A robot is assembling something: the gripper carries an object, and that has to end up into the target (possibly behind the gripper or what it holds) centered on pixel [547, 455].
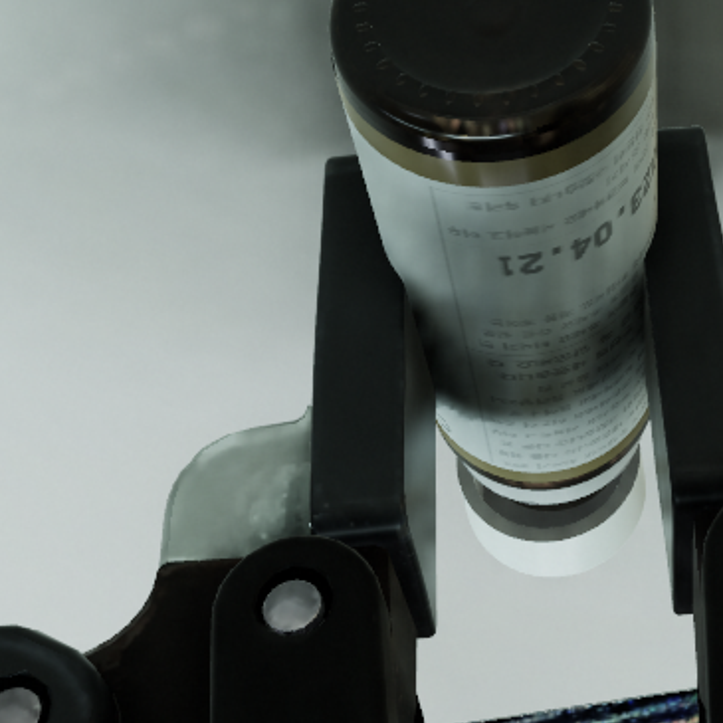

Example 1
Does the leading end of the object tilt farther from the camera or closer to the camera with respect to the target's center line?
farther
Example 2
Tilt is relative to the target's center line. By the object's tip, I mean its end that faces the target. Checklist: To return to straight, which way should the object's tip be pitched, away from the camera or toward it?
The tip should be pitched 5° toward the camera.
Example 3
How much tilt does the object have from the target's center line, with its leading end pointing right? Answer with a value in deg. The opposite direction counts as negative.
-2
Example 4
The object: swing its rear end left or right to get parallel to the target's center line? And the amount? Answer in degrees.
left, 2°
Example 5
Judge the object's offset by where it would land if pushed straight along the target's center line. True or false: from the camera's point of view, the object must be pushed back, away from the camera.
True
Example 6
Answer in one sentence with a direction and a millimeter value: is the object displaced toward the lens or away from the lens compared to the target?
It is displaced 1.6 mm toward the lens.
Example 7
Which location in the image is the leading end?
x=551, y=442
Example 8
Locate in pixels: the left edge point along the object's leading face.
x=480, y=458
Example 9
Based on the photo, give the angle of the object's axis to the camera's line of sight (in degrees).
24°
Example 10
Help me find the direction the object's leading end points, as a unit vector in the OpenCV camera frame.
[0.05, 0.59, 0.80]
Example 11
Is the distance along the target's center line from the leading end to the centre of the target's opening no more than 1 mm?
no
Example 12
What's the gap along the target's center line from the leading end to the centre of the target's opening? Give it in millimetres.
5.5 mm
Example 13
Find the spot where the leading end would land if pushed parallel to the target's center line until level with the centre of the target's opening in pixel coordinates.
x=556, y=465
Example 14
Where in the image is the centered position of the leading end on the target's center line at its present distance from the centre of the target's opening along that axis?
x=542, y=432
